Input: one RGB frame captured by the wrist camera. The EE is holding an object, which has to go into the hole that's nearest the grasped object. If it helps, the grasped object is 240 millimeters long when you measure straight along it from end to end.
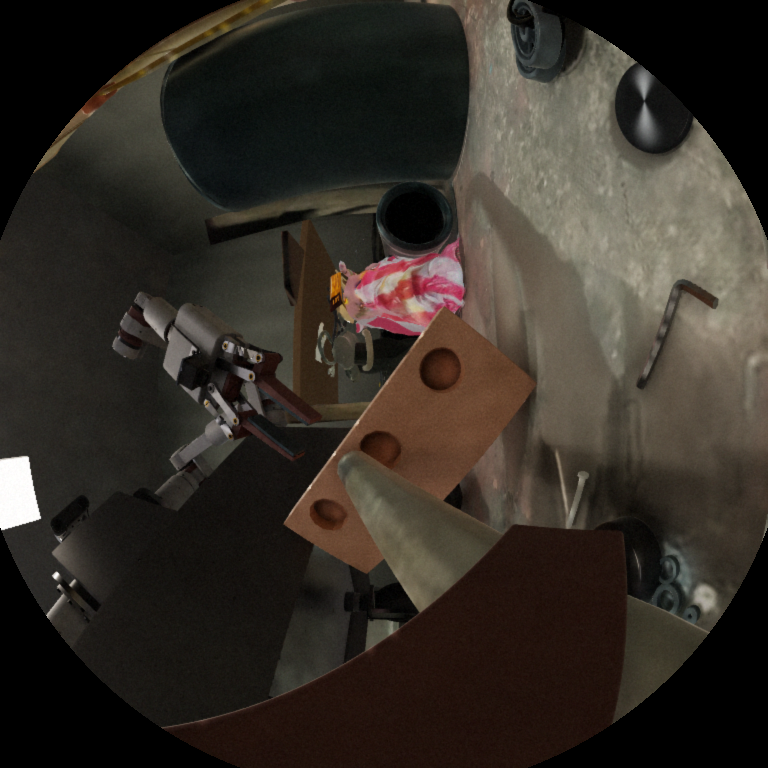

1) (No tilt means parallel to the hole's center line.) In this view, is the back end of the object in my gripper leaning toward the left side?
No
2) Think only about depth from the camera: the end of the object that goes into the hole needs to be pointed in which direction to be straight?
Toward the camera
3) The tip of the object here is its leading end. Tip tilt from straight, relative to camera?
17° away from the camera.
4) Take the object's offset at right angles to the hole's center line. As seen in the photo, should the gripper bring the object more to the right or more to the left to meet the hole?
It should bring it more to the right.
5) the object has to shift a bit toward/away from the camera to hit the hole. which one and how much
toward, 14.5 mm
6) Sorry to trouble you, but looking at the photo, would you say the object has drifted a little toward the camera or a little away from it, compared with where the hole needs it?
away
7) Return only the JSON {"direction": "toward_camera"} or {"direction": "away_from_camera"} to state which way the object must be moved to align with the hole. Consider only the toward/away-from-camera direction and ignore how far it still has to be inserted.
{"direction": "toward_camera"}
